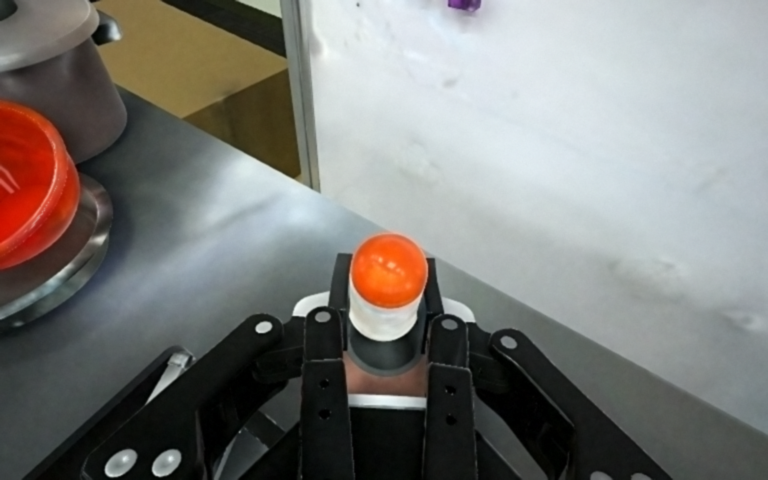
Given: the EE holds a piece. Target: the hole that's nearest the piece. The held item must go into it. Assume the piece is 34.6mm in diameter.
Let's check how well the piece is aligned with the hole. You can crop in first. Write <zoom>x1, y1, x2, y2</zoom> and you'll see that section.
<zoom>240, 170, 550, 480</zoom>
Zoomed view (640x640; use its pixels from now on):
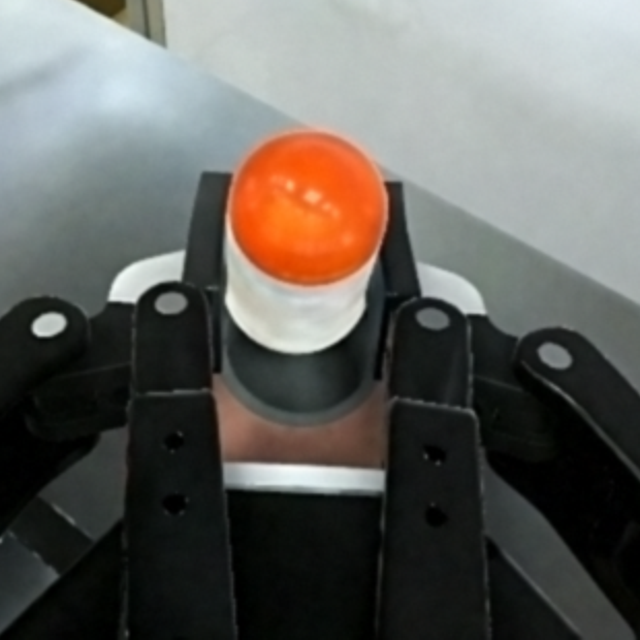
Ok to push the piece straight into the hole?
No. Tilt the piece's top 13° away from the camera, pivoting on its leading end. Shift the piece 3.4 mm right and 9.7 mm towards the camera. Then slide it straight in.
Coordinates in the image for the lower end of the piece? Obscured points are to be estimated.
(295, 281)
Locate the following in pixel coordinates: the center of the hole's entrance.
(299, 339)
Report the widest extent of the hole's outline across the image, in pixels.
148 px
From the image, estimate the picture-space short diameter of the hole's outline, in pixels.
136 px
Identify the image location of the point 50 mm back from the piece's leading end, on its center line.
(309, 201)
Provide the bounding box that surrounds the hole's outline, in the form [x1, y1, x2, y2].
[226, 275, 372, 412]
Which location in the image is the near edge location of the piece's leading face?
(282, 353)
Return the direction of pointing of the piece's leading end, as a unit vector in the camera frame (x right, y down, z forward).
[-0.05, 0.45, 0.89]
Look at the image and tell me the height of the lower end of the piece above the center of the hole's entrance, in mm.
9.8 mm
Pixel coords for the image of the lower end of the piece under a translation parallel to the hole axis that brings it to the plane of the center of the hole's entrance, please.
(292, 301)
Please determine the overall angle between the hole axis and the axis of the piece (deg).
13°
